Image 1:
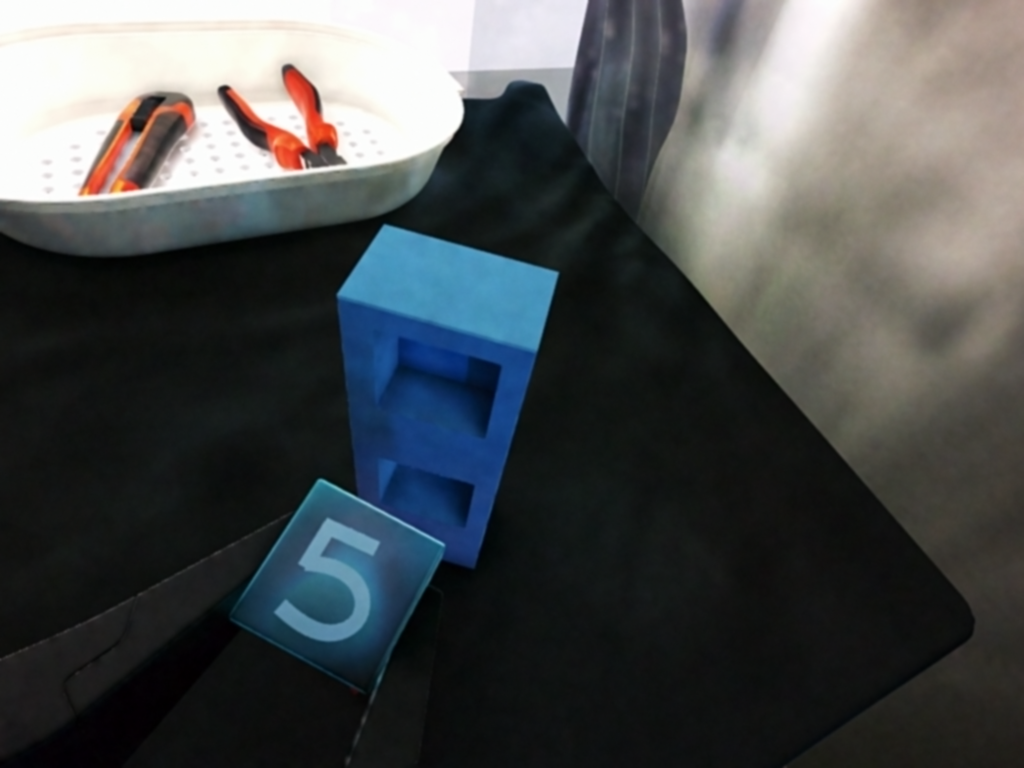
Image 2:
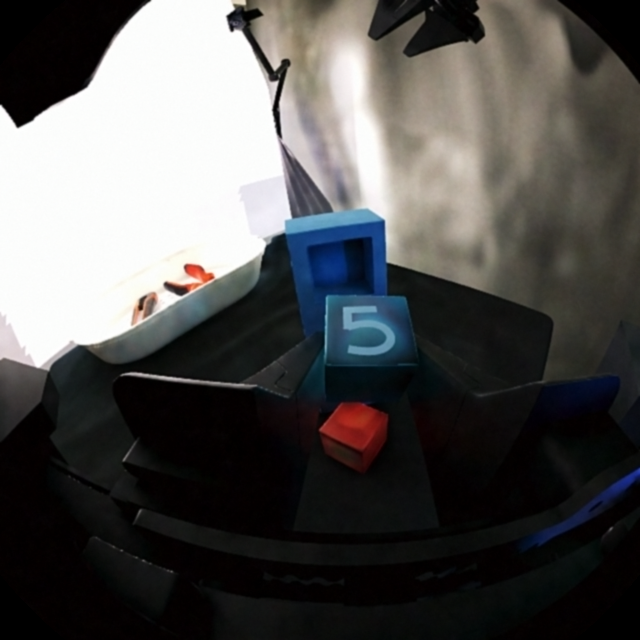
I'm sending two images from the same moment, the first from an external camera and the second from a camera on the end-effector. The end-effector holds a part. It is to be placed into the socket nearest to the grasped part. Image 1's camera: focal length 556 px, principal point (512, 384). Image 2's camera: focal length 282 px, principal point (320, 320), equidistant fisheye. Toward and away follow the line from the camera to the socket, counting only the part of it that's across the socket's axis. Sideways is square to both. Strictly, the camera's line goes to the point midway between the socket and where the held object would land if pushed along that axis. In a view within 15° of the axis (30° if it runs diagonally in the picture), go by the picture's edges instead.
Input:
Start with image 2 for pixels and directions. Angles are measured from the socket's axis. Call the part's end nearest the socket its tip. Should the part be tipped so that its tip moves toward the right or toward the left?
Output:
Its tip should move toward the left.
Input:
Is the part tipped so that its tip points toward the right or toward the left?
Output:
Its tip points toward the right.
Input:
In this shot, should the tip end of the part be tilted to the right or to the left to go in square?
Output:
It should be tilted to the left.
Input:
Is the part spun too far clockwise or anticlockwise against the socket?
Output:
clockwise
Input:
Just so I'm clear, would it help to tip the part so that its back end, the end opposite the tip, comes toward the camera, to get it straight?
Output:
Yes
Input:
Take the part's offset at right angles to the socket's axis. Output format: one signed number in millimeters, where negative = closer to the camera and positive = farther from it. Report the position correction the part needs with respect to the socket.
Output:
-6.6
